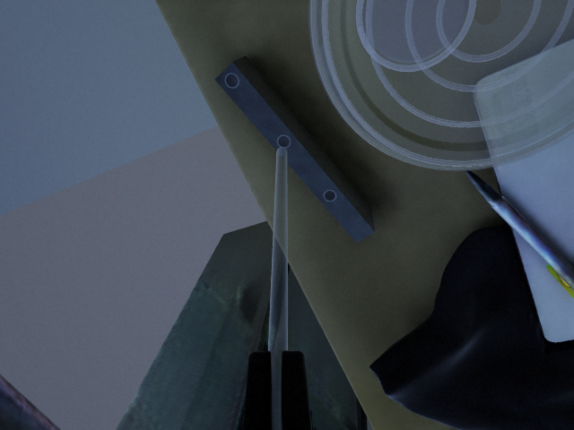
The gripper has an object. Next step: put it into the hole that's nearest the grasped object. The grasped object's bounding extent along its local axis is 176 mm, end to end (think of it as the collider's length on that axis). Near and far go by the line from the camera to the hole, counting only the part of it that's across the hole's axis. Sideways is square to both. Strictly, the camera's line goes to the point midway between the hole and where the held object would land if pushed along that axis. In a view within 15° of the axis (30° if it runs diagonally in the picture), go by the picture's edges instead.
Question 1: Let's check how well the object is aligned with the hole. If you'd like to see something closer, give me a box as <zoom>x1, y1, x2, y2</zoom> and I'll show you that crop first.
<zoom>230, 90, 330, 190</zoom>
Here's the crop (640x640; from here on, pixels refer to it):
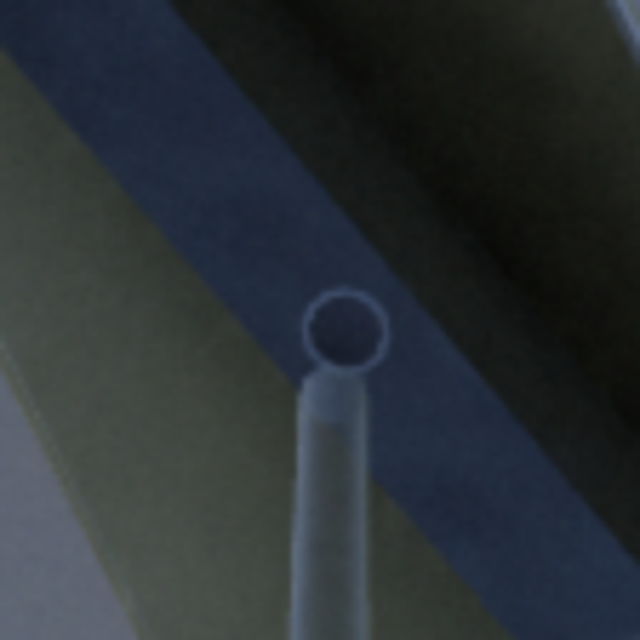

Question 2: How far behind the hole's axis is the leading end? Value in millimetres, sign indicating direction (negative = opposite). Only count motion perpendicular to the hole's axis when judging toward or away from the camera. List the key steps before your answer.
Leading end at (333, 394), hole at (345, 332)
Gap along the axis ≈ 3.8 mm
Pushed straight in, it lands at (339, 380)
Its miss has a component of 47.0 px away from the viewer
Scale that way ≈ 10.55 px/mm
Offset = 47.0 / 10.55 = 4.5 mm
Answer: 4.5

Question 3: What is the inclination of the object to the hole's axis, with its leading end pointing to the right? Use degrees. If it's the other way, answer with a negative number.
-11

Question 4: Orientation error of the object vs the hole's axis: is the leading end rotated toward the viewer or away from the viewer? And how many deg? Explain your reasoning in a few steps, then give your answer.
Leading end at (333, 394)
30 mm back along its center line: (330, 578)
If it were straight, that would be at (279, 520)
The difference has a component of 35.4 px away from the viewer
At about 11.57 px/mm, that's 35.4 / 11.57 = 3.1 mm
Its rear end leans asin(3.1 / 30) = 6° that way, so its leading end points toward the viewer
Answer: Toward, 6°
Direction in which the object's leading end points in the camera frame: [0.00, -0.62, 0.78]
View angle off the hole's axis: 19°
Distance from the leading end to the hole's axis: 4.6 mm
